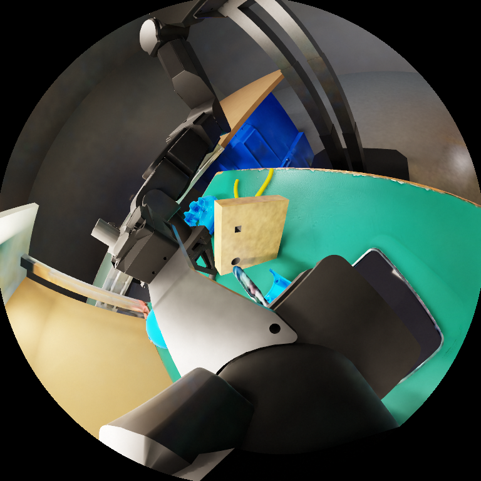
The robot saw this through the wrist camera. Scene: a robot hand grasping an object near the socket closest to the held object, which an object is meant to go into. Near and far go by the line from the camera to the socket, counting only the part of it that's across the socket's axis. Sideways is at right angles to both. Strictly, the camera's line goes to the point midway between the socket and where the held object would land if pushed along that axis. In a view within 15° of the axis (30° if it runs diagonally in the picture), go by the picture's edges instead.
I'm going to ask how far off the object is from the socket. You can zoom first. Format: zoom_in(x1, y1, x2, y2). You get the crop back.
zoom_in(190, 230, 290, 330)
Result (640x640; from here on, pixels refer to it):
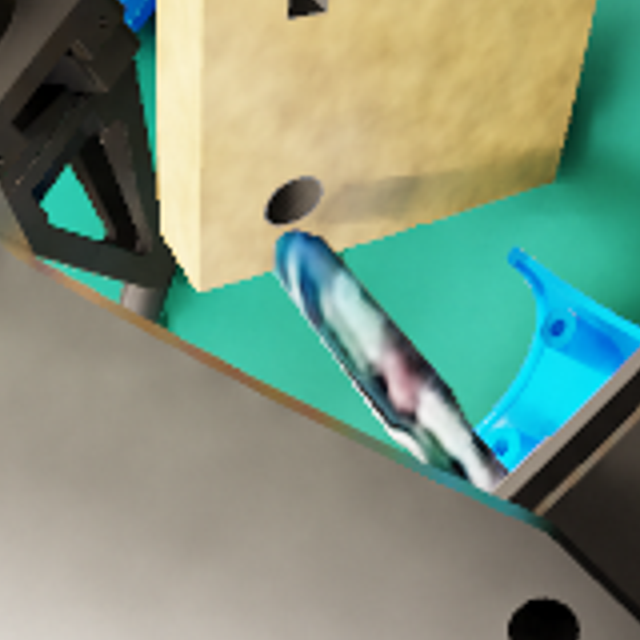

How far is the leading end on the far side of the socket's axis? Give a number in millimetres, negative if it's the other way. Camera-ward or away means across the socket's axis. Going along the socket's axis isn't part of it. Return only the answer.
-3.7

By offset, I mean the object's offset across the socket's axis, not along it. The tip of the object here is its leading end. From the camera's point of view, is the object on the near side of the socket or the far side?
The near side.
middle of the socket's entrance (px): [293, 201]
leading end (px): [286, 239]
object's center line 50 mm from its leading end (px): [421, 411]
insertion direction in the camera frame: [-0.47, -0.50, 0.73]
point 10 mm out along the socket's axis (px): [315, 230]
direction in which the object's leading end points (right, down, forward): [-0.48, -0.48, 0.73]
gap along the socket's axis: 10.7 mm
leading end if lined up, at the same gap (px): [317, 232]
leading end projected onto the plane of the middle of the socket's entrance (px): [263, 208]
